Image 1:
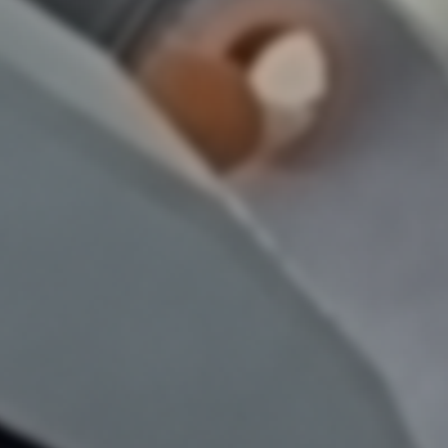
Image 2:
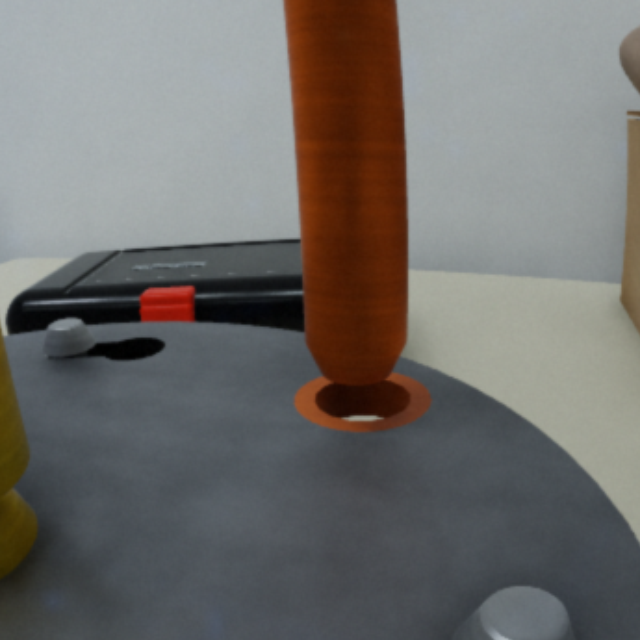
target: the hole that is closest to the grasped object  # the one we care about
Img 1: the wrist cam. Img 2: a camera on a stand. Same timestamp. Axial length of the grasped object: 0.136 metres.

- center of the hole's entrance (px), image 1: [266, 84]
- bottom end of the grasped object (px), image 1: [228, 126]
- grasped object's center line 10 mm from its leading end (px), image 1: [167, 108]
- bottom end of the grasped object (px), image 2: [356, 370]
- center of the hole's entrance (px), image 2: [362, 397]
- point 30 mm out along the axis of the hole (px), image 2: [354, 163]
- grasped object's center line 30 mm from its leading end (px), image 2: [348, 110]
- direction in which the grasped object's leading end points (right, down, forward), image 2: [0.09, 0.94, 0.34]
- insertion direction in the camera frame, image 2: [0.10, 0.94, 0.34]
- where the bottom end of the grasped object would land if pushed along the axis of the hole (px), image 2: [356, 416]
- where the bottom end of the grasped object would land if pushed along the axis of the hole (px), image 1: [265, 137]
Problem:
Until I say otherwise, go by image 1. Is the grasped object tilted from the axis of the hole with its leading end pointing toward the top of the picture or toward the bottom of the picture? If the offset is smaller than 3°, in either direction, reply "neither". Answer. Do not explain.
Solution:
neither
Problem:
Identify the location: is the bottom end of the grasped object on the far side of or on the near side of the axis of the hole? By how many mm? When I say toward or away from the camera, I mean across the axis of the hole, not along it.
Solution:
near side, 1.7 mm
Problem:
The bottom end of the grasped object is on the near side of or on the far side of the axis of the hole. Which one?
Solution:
near side
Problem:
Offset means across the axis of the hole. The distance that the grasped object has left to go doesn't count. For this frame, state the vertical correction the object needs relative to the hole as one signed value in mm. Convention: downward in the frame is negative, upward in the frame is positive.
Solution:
+4.9 mm
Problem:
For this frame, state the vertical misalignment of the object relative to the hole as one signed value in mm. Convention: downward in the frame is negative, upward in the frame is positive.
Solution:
-4.9 mm
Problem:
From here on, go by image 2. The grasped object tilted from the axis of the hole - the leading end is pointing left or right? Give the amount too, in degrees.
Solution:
left, 1°
